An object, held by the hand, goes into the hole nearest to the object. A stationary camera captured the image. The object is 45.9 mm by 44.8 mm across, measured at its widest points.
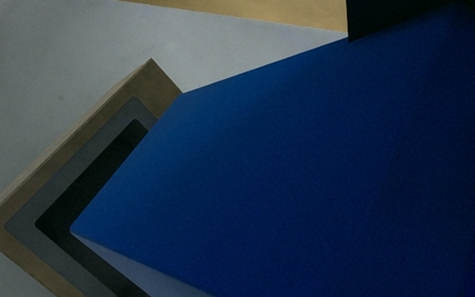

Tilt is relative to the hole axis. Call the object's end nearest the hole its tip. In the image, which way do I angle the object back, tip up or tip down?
Tip down

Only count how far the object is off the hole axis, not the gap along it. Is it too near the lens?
No

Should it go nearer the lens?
Yes

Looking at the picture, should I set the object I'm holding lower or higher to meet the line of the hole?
lower

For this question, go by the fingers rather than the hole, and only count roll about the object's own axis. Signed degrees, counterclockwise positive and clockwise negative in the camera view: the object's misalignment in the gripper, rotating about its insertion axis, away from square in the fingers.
-11°

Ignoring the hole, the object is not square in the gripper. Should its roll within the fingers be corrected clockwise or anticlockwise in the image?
Anticlockwise

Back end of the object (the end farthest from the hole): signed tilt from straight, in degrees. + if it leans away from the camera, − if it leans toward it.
3°

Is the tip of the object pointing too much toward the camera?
Yes

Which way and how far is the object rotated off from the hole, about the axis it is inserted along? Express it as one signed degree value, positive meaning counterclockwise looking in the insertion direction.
+3°

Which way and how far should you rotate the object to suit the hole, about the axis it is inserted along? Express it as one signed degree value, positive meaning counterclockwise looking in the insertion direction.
-3°

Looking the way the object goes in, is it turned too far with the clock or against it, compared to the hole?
Against it
